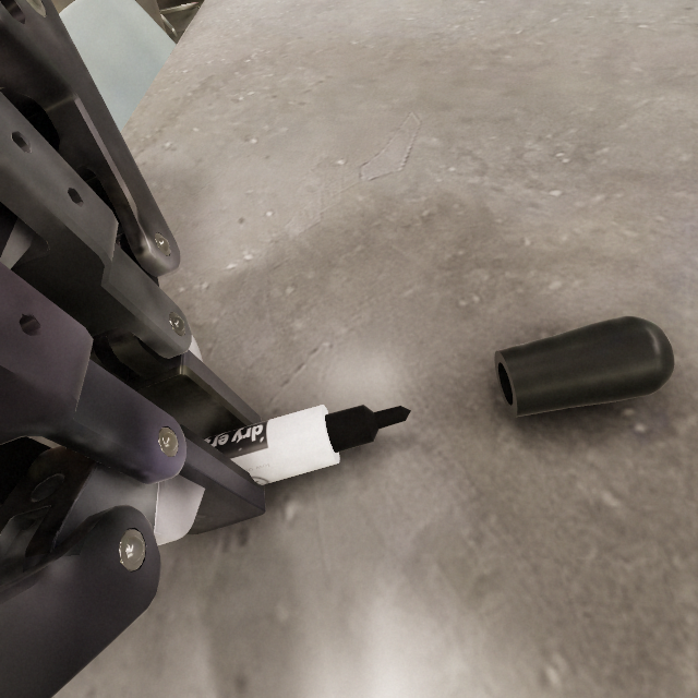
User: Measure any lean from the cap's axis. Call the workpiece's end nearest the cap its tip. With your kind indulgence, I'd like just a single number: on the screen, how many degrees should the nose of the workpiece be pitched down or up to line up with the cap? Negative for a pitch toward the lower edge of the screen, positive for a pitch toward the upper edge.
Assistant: -3°
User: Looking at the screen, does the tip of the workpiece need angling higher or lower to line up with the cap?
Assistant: Lower
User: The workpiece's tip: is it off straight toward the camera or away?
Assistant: Away, by 3°.
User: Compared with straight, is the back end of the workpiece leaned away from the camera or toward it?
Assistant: Toward the camera
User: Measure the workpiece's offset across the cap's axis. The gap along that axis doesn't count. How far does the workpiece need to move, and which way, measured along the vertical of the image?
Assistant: 1.5 mm toward the top
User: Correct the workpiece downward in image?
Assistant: No
